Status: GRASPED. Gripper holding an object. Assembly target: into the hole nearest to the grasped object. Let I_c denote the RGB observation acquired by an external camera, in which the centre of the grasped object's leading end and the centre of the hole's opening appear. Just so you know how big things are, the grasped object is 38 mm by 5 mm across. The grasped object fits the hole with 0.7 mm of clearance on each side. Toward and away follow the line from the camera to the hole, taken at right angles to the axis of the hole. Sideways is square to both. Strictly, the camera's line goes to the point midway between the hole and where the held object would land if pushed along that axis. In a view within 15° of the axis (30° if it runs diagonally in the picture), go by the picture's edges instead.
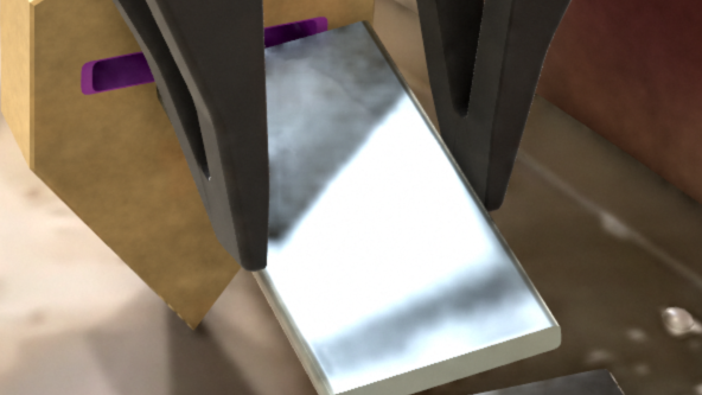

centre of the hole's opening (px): (205, 55)
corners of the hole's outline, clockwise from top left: (92, 62), (317, 18), (315, 48), (91, 92)
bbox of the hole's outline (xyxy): [91, 18, 317, 92]
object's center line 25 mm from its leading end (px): (317, 151)
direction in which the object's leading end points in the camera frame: [-0.37, -0.62, 0.69]
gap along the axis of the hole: 0.000 m
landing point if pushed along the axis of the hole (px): (263, 59)

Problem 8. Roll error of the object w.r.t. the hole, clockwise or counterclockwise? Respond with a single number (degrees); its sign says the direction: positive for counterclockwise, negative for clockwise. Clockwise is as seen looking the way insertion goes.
6

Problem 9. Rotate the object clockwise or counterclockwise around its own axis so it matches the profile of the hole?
clockwise

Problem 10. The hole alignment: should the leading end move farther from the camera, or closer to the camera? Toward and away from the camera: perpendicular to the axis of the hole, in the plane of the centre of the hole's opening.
closer

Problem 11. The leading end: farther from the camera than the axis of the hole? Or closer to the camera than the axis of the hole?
farther

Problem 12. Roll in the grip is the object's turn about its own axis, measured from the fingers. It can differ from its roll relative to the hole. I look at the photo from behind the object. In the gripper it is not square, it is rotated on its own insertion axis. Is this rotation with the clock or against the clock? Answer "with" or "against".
against

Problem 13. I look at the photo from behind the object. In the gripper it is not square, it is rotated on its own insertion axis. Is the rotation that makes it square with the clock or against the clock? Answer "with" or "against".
with

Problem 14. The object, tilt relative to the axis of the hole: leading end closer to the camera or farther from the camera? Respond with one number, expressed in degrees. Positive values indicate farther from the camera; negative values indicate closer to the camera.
1

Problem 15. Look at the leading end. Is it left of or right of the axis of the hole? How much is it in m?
0.008 m right

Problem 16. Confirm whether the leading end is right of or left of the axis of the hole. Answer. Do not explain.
right
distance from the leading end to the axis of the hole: 0.011 m
